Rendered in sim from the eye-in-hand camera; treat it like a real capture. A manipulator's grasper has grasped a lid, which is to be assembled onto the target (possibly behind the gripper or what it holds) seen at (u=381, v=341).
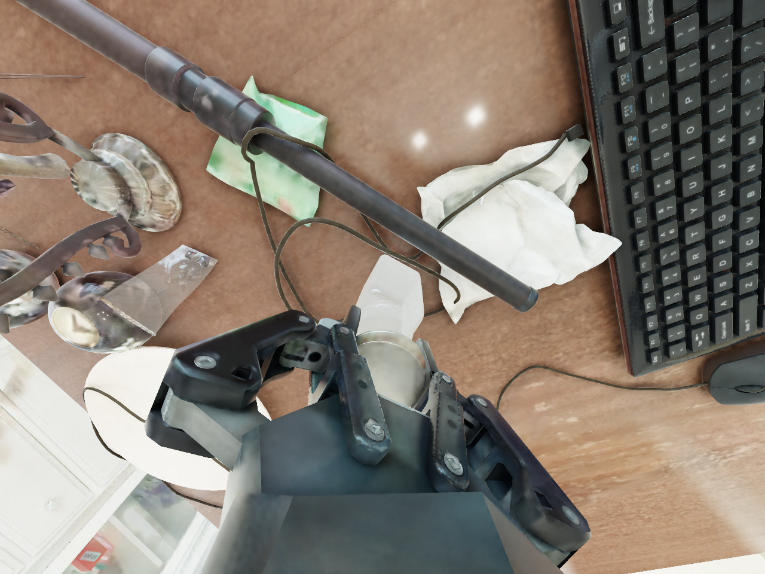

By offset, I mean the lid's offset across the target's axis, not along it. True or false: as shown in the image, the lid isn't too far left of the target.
True
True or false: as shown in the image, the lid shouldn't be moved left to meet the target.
False
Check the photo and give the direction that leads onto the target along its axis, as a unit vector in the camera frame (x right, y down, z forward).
[0.07, -0.37, 0.92]
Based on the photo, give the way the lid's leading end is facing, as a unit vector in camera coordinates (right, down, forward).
[0.05, -0.35, 0.94]
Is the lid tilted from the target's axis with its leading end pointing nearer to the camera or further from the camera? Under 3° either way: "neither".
neither
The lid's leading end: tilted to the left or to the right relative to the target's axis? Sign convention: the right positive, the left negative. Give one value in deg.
-1
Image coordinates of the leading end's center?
(381, 366)
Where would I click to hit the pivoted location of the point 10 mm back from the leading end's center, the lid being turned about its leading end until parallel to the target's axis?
(380, 379)
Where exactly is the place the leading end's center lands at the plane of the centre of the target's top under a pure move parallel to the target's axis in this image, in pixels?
(384, 341)
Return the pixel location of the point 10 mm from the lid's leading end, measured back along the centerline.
(380, 379)
